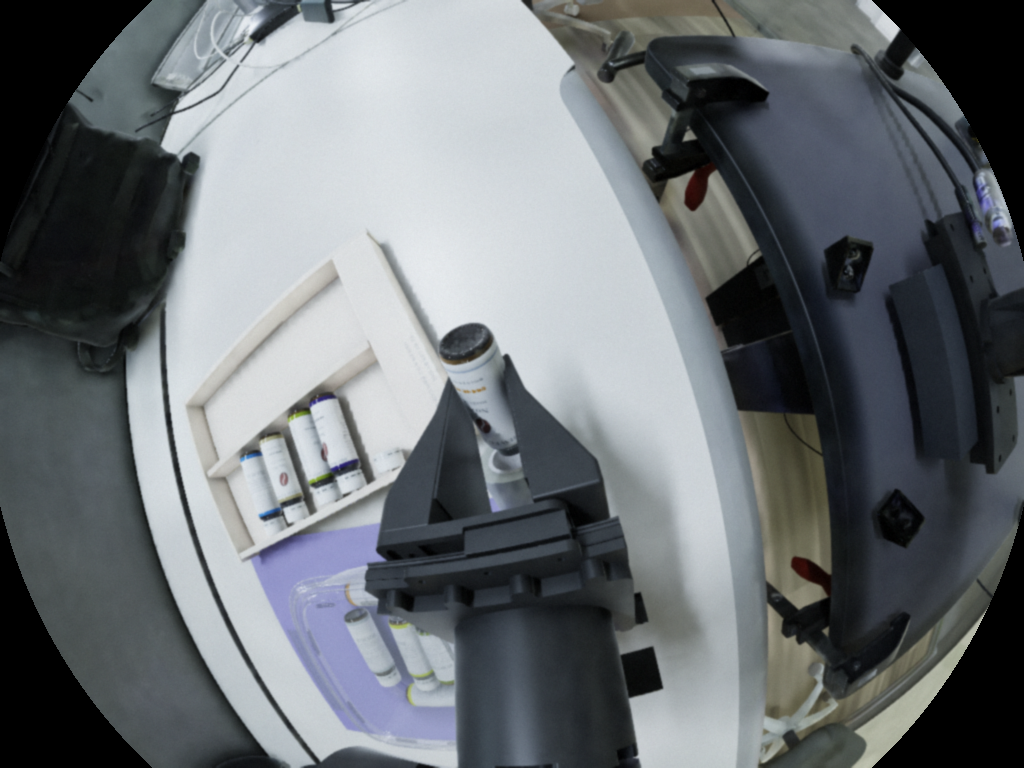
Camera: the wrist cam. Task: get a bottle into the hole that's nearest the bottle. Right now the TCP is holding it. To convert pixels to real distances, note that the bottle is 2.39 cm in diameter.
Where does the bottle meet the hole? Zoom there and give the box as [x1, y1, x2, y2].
[370, 280, 630, 540]
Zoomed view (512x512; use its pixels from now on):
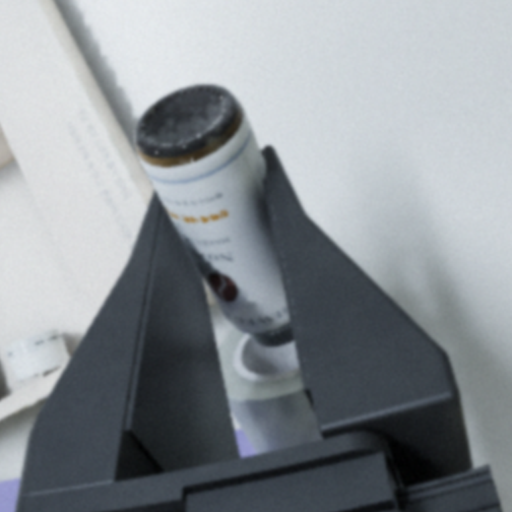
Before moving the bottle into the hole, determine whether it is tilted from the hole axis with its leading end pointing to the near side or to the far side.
far side
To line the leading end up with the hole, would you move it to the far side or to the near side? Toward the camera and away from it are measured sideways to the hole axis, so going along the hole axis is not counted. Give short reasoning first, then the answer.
Leading end at (277, 319), hole at (289, 339)
Gap along the axis ≈ 10.1 mm
Pushed straight in, it lands at (292, 347)
Its miss has a component of 9.2 px to the near side
Scale that way ≈ 1.94 px/mm
Offset = 9.2 / 1.94 = 4.7 mm
So: far side
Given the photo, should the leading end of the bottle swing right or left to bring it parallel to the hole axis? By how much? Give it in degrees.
1 degree right
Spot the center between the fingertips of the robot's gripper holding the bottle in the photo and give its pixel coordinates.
(226, 180)
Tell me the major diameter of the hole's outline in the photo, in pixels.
105
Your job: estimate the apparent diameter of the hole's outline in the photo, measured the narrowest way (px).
56
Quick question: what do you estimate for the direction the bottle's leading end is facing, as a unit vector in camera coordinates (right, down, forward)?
[0.27, 0.69, 0.67]
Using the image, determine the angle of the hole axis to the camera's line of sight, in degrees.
58
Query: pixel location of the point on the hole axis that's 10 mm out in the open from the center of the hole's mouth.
(274, 311)
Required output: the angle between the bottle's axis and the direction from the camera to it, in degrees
40
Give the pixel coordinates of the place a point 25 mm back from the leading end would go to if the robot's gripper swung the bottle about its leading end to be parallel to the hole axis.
(238, 243)
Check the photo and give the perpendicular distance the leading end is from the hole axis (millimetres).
4.7
